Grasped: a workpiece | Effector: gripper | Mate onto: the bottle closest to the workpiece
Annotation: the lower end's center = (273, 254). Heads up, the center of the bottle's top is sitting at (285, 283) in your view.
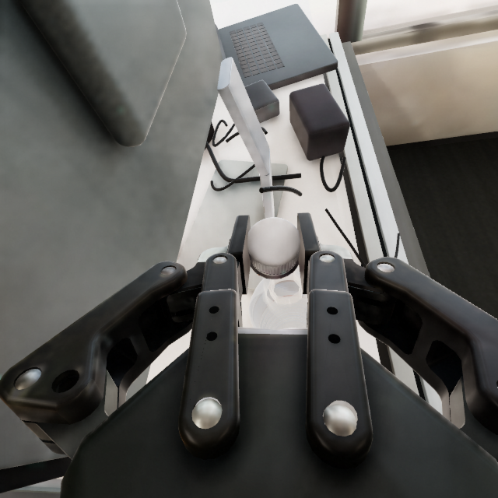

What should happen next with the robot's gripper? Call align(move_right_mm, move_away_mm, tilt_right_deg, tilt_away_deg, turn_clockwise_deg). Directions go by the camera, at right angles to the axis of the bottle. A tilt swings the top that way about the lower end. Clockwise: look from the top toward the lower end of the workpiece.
align(3.4, -1.0, -4, 6, 0)
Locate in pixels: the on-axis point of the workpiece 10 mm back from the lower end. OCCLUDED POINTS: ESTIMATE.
(273, 245)
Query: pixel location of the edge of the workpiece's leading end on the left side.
(247, 258)
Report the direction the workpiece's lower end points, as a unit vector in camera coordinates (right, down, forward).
[0.09, 0.42, 0.90]
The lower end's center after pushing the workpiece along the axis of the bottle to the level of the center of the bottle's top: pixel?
(279, 283)
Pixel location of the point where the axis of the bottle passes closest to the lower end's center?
(280, 254)
